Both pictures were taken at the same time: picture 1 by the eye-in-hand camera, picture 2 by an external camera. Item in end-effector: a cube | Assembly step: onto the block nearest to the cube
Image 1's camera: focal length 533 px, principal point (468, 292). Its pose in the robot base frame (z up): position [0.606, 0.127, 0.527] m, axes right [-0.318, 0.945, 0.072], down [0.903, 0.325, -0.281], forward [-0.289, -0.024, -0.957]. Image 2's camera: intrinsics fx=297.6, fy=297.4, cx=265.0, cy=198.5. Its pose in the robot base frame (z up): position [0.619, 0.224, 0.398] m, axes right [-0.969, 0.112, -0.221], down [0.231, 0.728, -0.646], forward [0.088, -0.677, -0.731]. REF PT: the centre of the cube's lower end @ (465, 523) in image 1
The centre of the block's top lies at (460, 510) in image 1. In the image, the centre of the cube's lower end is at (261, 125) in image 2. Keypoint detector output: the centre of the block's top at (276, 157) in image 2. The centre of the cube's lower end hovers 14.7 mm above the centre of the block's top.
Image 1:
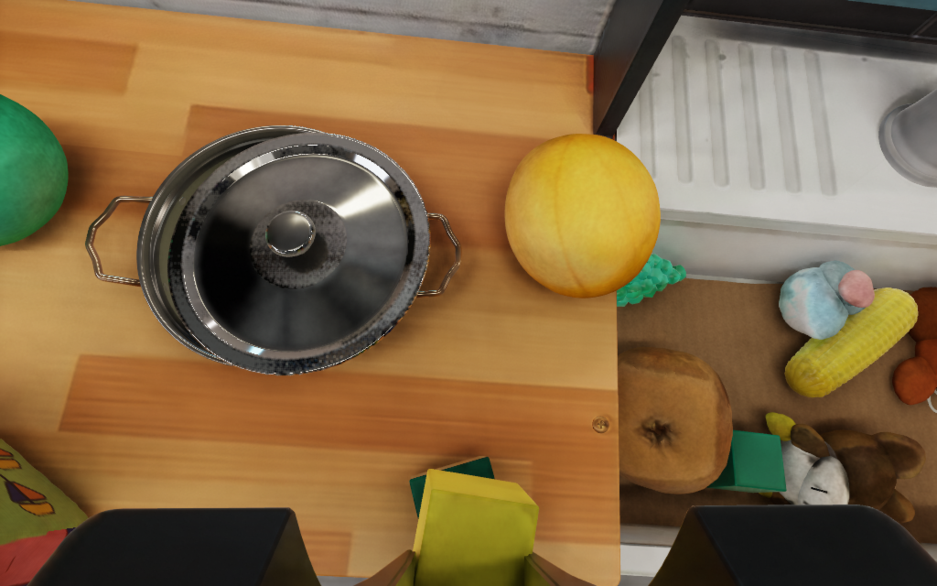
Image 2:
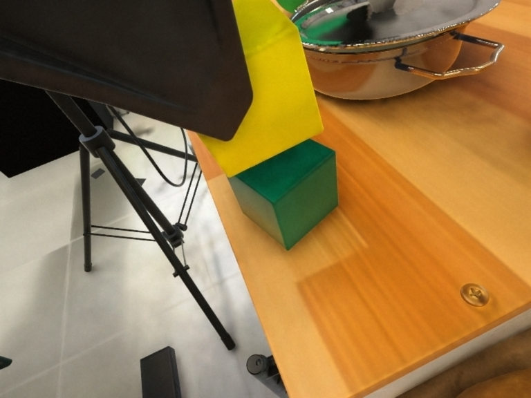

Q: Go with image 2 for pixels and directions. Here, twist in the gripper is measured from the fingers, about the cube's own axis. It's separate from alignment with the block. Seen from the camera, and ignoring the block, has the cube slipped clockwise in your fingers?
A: Yes
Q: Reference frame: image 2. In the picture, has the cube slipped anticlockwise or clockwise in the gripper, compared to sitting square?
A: clockwise
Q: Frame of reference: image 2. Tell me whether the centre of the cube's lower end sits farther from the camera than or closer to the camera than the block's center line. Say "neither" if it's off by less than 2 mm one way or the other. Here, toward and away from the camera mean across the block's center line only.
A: neither
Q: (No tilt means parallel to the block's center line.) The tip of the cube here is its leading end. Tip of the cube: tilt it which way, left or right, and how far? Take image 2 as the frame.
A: 8° to the left
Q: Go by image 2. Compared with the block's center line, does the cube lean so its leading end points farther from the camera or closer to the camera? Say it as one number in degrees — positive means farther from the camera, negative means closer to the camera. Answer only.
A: +5
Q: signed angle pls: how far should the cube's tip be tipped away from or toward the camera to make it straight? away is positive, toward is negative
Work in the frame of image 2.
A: -5°
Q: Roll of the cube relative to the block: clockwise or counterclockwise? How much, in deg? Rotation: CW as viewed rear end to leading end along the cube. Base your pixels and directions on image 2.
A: Clockwise, 24°
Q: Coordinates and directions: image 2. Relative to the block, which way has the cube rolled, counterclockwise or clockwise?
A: Clockwise
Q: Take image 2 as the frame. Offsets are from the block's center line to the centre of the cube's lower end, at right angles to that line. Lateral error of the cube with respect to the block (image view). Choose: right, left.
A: Left
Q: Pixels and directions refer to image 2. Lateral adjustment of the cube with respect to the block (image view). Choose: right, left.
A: Right
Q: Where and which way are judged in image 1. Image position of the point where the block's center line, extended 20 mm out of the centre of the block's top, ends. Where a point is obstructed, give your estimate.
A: (463, 517)
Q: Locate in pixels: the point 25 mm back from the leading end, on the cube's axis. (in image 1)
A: (474, 551)
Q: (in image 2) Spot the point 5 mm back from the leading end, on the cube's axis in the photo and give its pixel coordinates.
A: (255, 113)
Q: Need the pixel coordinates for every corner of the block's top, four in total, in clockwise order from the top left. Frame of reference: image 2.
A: (219, 163), (279, 121), (337, 150), (271, 203)
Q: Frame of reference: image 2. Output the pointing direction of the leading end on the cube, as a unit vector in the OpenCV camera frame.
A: [0.34, 0.54, 0.77]
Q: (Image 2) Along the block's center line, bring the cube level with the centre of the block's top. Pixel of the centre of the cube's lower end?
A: (271, 161)
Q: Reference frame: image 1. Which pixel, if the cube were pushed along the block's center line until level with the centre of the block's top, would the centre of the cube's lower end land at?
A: (462, 517)
